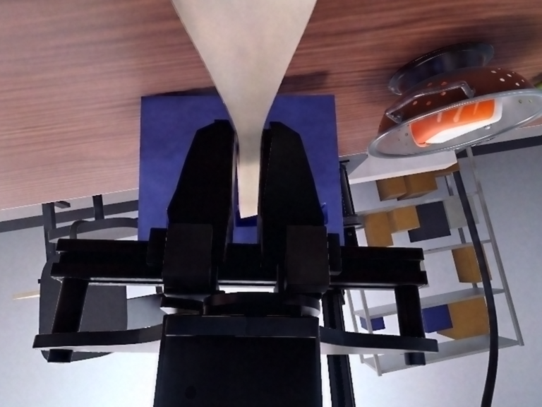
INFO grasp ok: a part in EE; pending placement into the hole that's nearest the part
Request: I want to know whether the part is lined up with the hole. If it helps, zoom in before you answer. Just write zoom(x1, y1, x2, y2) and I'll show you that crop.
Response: zoom(200, 170, 300, 270)
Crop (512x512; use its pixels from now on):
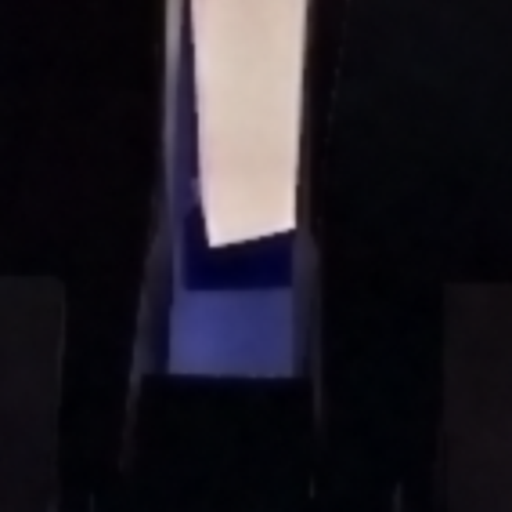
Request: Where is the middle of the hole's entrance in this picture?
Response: [246, 233]
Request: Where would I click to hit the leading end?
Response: [247, 212]
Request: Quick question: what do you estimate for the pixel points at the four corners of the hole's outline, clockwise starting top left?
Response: [178, 179], [311, 176], [314, 287], [181, 291]
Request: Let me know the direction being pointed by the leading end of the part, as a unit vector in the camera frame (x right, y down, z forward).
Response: [-0.04, 0.40, 0.91]
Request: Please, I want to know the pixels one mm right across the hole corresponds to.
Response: 10.6
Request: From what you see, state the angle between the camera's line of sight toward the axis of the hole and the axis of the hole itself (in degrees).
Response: 8.2
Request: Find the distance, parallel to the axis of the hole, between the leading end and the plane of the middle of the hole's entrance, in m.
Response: Unclear when looking along the axis: roughly 0.004 to 0.024 m. A look from the side would help.
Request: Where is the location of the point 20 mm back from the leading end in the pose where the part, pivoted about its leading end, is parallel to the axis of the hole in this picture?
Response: [246, 173]
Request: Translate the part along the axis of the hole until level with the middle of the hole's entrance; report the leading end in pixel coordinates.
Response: [247, 233]
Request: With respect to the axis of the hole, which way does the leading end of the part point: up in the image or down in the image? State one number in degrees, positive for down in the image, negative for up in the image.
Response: 13.7
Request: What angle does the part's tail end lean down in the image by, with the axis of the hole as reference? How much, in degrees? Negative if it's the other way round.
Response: -13.7
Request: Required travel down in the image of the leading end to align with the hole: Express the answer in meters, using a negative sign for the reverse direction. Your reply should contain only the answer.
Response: 0.000
